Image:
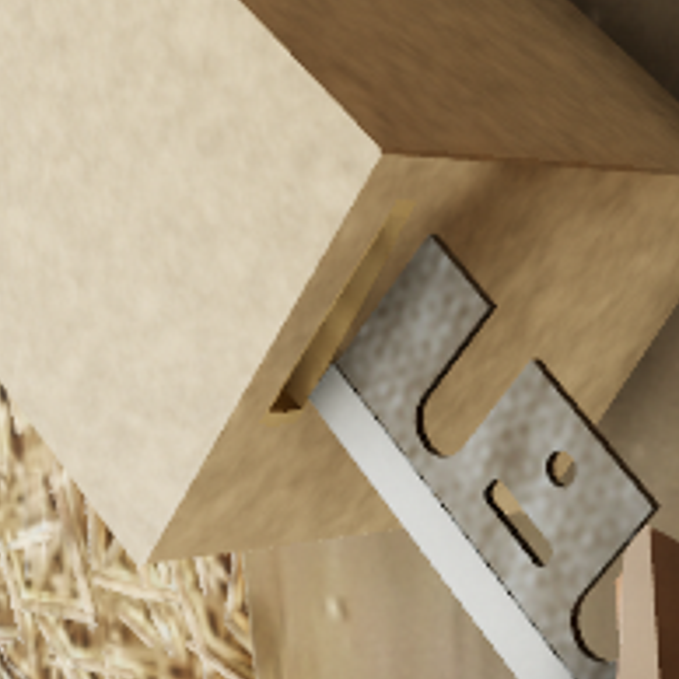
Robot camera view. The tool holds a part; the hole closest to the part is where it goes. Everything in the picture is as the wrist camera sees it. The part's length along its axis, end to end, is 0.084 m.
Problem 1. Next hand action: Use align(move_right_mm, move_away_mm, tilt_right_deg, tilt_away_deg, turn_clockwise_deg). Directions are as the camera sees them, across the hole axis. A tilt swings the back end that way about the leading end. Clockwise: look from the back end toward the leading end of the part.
align(-2.4, -2.5, 3, -4, 0)

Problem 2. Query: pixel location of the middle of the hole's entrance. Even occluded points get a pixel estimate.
[341, 316]

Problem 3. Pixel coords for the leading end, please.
[373, 317]

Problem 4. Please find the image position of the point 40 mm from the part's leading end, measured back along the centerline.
[596, 603]

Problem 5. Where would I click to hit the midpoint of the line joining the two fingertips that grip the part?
[613, 678]

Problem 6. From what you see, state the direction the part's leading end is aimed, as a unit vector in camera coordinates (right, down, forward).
[-0.60, -0.69, 0.41]

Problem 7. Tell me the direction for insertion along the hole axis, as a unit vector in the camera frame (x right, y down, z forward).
[-0.62, -0.63, 0.47]

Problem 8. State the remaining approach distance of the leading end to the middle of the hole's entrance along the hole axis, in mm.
1.2 mm

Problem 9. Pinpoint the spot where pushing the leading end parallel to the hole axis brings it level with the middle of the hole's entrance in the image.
[366, 310]

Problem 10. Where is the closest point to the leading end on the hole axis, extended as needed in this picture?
[347, 323]

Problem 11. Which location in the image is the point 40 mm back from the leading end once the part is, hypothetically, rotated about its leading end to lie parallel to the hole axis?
[607, 580]
